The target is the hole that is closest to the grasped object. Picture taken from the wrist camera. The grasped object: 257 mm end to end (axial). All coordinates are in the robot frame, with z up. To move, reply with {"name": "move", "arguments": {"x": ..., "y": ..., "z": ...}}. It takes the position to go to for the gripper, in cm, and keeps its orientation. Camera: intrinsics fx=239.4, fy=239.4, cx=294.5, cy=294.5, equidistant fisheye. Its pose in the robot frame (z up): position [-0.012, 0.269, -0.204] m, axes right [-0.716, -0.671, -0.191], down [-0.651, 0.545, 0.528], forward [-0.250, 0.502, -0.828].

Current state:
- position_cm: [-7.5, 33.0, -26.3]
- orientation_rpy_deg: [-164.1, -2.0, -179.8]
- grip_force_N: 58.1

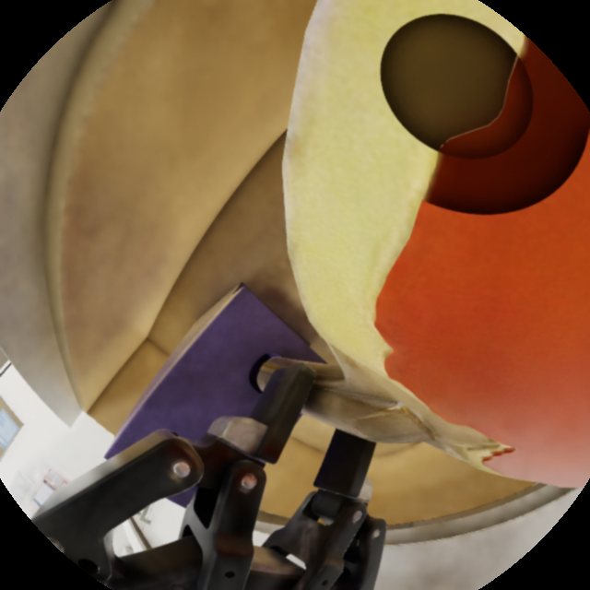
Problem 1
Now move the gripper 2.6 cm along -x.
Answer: {"name": "move", "arguments": {"x": -10.1, "y": 33.0, "z": -26.3}}
